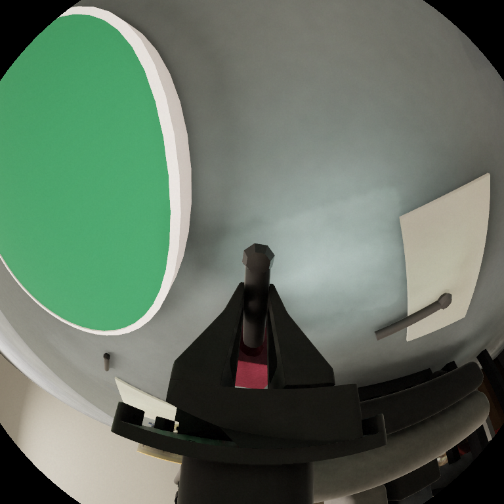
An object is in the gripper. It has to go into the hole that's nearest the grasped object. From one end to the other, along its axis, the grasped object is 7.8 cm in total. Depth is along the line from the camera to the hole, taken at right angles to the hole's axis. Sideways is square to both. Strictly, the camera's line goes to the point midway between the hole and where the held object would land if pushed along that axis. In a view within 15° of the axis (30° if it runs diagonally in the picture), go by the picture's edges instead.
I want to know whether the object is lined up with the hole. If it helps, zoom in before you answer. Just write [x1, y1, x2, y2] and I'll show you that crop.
[220, 270, 320, 370]
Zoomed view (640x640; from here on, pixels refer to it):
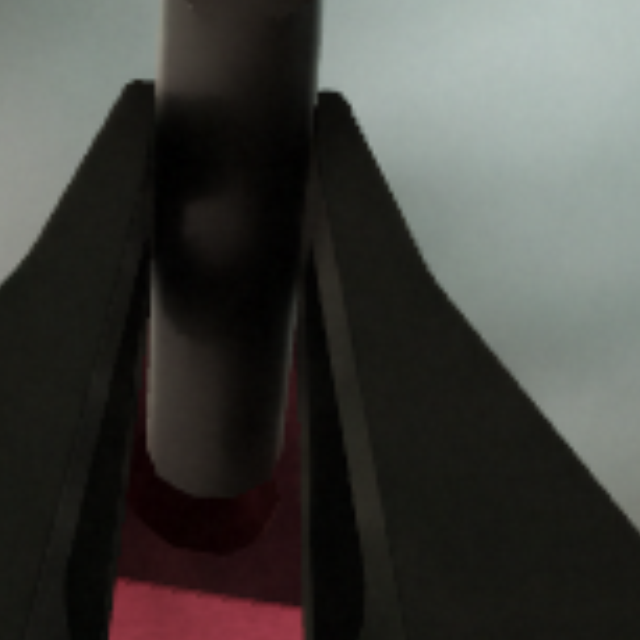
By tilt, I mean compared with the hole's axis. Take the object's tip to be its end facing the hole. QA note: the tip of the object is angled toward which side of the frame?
Right
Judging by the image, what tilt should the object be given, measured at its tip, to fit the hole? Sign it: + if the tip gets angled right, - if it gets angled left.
-16°
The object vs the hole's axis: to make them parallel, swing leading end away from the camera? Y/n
yes
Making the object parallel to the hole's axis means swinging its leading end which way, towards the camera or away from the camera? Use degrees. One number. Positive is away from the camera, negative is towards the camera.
3
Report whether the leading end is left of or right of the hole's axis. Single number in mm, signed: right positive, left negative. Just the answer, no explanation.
-1
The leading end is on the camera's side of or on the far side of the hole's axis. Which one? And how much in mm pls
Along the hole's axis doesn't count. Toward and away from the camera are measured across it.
camera's side, 1 mm
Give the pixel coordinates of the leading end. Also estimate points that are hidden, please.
[214, 451]
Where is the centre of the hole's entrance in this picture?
[201, 485]
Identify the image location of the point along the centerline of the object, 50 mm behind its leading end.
[240, 97]
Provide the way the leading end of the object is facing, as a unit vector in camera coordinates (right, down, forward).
[-0.05, 0.93, 0.37]
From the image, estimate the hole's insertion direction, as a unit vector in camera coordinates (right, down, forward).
[-0.29, 0.82, 0.50]
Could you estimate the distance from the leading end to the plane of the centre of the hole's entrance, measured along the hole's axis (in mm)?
8 mm
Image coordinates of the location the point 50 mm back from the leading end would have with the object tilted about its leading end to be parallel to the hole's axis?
[367, 162]
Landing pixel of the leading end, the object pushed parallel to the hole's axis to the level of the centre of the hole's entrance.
[194, 487]
